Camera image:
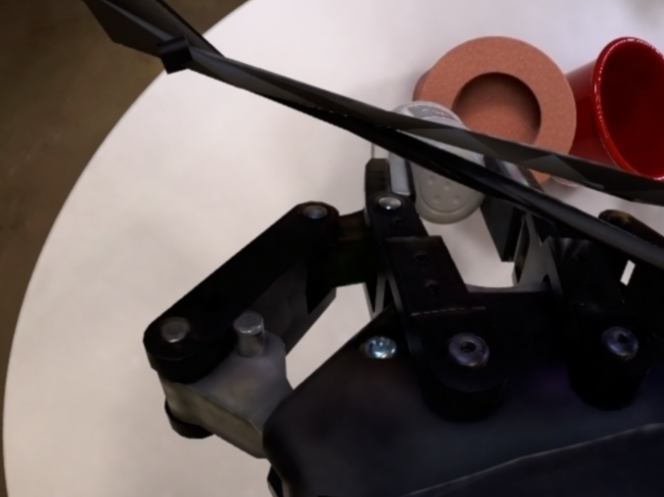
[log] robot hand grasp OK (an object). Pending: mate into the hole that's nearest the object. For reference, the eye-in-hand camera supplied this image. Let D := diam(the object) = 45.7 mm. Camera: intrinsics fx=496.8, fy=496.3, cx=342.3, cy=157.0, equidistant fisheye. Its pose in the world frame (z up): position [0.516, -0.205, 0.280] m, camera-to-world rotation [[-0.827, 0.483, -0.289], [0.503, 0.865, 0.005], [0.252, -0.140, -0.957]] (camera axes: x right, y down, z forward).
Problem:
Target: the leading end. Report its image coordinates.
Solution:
(420, 150)
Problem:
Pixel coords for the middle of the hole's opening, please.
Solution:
(495, 118)
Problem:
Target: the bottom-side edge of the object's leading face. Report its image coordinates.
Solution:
(418, 198)
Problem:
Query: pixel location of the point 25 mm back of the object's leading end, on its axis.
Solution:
(427, 159)
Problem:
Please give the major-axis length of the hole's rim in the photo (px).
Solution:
92
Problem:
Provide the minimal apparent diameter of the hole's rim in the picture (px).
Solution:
89
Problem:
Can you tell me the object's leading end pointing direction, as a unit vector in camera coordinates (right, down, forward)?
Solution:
[0.03, -0.17, 0.99]
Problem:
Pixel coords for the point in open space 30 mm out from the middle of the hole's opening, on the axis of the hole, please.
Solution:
(490, 127)
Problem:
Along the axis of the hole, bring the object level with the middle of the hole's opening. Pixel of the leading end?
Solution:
(438, 132)
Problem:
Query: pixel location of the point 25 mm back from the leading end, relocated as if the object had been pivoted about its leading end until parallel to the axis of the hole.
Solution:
(406, 162)
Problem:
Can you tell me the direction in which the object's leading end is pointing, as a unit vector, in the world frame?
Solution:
[-0.39, -0.12, -0.91]
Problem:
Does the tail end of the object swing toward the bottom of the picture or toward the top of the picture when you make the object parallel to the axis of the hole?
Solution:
down
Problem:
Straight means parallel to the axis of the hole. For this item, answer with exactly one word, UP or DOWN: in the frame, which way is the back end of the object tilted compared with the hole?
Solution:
UP
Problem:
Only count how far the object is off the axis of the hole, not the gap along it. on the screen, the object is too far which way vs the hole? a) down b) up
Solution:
a
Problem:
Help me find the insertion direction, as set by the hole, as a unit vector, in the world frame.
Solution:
[-0.67, 0.00, -0.74]
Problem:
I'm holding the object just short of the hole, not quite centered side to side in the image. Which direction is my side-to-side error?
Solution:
Leftward.
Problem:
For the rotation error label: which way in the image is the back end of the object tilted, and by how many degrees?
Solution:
Right, 20°
